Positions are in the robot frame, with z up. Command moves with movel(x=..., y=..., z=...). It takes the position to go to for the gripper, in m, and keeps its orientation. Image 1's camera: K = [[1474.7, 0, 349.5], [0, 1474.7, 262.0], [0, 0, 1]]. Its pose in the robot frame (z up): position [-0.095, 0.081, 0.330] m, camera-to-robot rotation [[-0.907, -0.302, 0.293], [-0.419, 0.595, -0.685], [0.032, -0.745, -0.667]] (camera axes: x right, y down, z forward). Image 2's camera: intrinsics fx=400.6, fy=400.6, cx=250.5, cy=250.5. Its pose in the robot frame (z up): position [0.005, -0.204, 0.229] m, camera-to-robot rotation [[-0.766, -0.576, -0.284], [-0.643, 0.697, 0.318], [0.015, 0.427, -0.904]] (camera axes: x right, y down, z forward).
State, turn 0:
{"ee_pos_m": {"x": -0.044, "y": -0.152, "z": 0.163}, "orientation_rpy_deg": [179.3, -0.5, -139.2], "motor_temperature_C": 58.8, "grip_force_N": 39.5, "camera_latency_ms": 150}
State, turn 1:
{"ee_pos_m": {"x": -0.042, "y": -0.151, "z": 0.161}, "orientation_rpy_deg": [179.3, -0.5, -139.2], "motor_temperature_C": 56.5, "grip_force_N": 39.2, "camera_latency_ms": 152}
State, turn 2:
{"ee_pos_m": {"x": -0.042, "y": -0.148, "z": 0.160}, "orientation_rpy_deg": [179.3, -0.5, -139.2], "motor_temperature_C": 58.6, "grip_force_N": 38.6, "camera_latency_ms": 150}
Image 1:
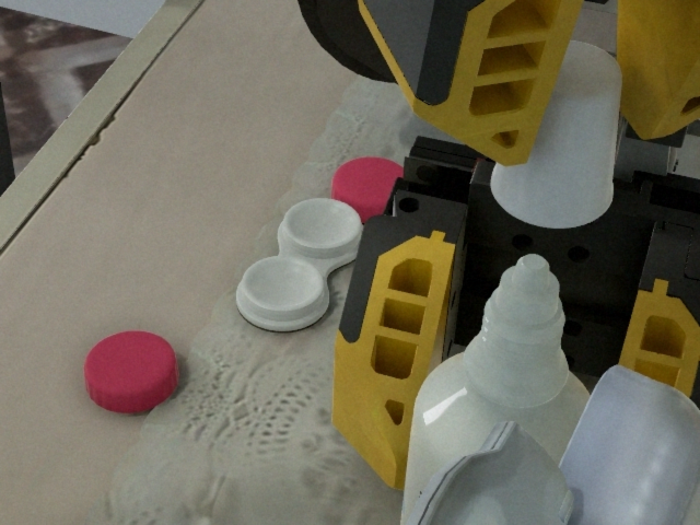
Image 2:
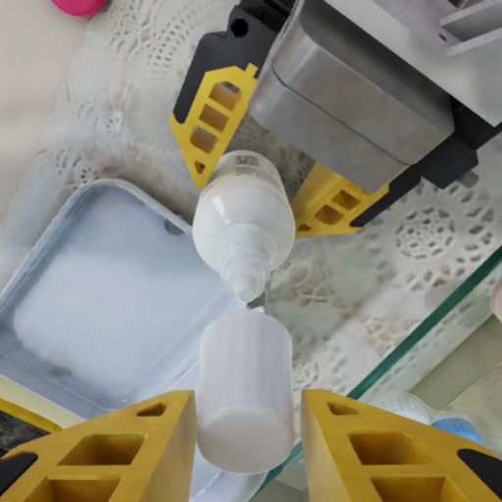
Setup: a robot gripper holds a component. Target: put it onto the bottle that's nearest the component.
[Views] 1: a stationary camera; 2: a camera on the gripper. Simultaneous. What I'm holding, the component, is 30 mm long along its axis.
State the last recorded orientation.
[179.3, -0.5, -139.2]
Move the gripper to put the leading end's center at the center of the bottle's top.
movel(x=-0.040, y=-0.150, z=0.138)
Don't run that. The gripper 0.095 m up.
movel(x=-0.042, y=-0.148, z=0.255)
